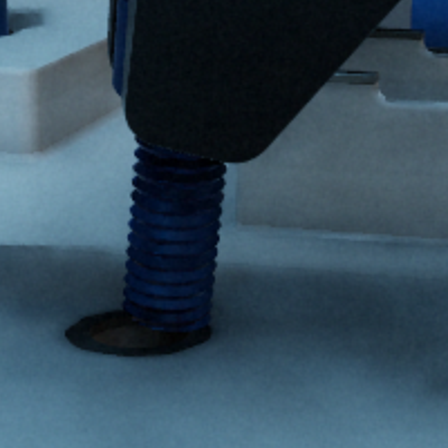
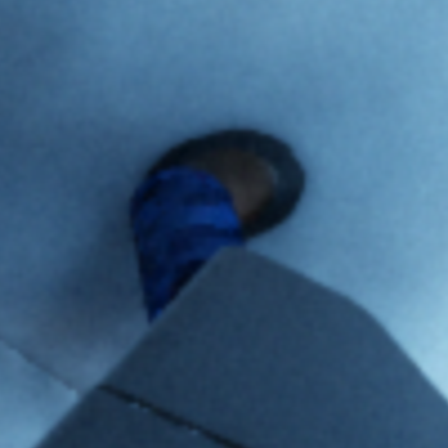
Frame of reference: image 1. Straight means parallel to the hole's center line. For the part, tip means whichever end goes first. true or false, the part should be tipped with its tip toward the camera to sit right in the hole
true
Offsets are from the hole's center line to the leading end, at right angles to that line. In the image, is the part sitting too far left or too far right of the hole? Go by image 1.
Right
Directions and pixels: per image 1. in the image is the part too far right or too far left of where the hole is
too far right
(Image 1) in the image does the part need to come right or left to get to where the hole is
left
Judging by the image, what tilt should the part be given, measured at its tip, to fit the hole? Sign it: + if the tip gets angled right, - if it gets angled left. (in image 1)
5°
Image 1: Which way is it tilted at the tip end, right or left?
left
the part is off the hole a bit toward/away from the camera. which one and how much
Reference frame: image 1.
away, 2.3 mm
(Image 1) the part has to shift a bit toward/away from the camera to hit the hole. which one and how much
toward, 2.3 mm
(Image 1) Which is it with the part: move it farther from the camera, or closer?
Move it closer to the camera, 2.3 mm.
